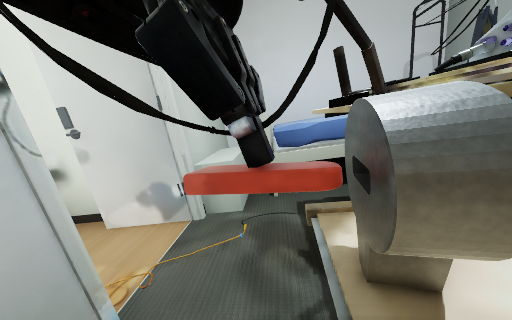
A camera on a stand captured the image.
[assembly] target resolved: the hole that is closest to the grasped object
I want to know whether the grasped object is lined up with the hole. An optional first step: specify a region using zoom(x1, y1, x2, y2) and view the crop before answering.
zoom(110, 10, 420, 320)
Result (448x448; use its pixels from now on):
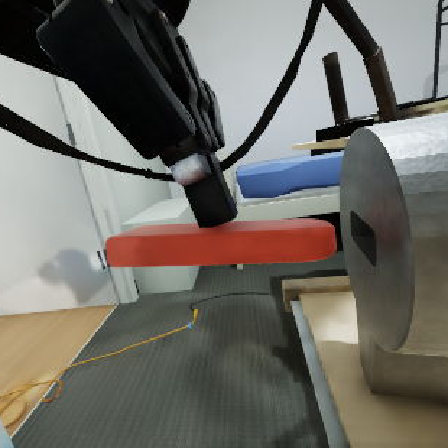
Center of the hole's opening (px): x=361, y=235

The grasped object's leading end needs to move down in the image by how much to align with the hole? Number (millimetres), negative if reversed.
0

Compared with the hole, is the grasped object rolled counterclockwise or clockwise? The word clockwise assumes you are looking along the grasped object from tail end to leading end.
Counterclockwise
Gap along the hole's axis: 13 mm

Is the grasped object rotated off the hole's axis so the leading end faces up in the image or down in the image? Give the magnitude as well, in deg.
Down, 1°
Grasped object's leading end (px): x=334, y=236
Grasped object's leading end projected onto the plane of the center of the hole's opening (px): x=363, y=234

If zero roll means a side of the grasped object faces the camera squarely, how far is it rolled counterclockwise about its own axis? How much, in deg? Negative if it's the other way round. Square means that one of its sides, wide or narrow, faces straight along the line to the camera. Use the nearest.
-13
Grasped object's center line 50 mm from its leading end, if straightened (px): x=234, y=242
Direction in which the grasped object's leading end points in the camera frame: [0.95, -0.07, -0.30]

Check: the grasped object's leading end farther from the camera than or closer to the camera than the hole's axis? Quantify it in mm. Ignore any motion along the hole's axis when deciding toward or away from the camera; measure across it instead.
Can't tell exactly from this view: probably between 8 mm closer and 4 mm farther. A closer look or another angle would help.
